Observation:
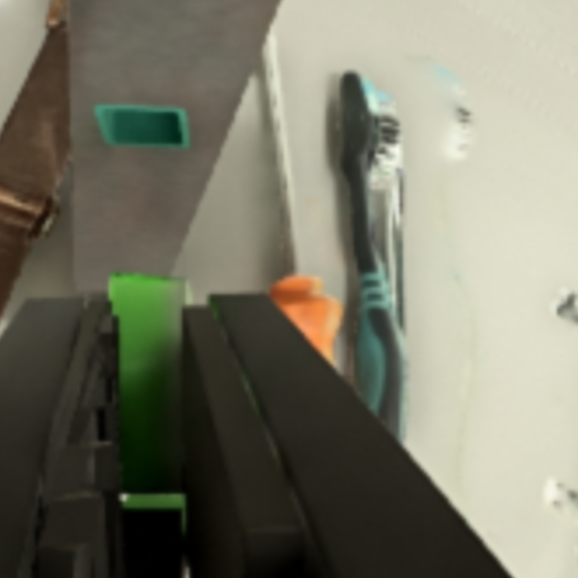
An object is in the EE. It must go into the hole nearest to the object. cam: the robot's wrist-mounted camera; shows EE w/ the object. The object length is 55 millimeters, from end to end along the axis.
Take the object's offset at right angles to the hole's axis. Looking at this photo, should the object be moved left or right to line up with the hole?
It should be moved left.
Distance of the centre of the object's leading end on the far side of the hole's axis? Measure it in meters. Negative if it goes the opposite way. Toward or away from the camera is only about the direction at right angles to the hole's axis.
-0.0069
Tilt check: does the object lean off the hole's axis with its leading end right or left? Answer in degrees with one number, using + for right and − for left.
0
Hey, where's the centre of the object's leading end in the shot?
(152, 278)
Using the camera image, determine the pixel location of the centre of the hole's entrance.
(144, 127)
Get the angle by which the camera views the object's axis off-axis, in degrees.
73°
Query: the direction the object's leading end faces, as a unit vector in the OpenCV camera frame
[0.01, -0.98, 0.22]
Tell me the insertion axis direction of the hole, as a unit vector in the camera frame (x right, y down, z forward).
[0.01, -0.98, 0.22]
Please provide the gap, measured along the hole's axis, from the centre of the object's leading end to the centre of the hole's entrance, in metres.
0.0242 m
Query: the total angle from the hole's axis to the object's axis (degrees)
0°
